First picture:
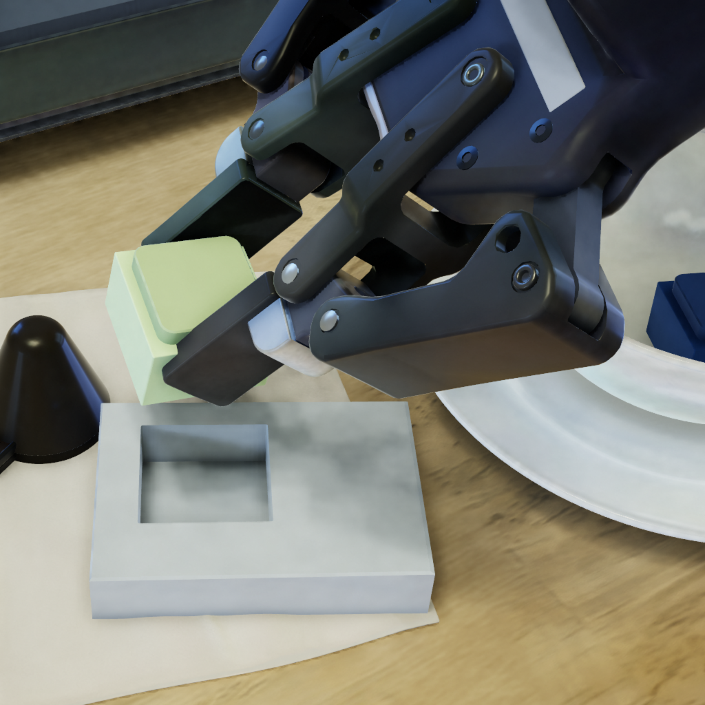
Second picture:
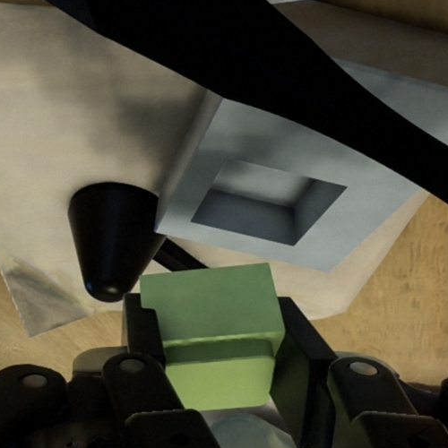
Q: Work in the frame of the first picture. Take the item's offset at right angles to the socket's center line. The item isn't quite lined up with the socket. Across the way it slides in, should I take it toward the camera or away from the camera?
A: toward
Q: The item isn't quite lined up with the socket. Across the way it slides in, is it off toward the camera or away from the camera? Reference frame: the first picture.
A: away
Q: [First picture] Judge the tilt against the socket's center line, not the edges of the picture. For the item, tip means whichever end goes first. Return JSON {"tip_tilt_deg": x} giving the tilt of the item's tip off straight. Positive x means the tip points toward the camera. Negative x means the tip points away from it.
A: {"tip_tilt_deg": -9}
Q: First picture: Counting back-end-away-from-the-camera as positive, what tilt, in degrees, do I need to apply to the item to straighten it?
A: 9 degrees
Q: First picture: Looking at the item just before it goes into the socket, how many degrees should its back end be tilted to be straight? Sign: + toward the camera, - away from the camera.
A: -9°
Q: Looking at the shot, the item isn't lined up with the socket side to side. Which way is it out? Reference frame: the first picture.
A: Left
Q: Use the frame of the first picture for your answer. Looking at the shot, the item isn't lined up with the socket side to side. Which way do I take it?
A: Right
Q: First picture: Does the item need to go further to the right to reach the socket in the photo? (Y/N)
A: Y
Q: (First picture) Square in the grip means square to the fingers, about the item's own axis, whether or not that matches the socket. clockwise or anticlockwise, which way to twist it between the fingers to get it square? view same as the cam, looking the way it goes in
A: clockwise
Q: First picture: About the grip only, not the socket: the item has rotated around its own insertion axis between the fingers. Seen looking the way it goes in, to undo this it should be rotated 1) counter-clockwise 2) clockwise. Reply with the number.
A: 2
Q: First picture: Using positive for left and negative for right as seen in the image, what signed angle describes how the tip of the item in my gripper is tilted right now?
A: 10°
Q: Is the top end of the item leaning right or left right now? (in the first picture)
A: Right
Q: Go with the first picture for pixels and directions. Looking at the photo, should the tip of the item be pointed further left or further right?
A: It should be pointed further right.
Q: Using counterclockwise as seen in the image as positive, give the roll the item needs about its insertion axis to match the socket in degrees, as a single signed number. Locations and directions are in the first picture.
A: -18
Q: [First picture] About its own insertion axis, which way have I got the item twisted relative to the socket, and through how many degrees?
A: Counterclockwise, through 18 degrees.
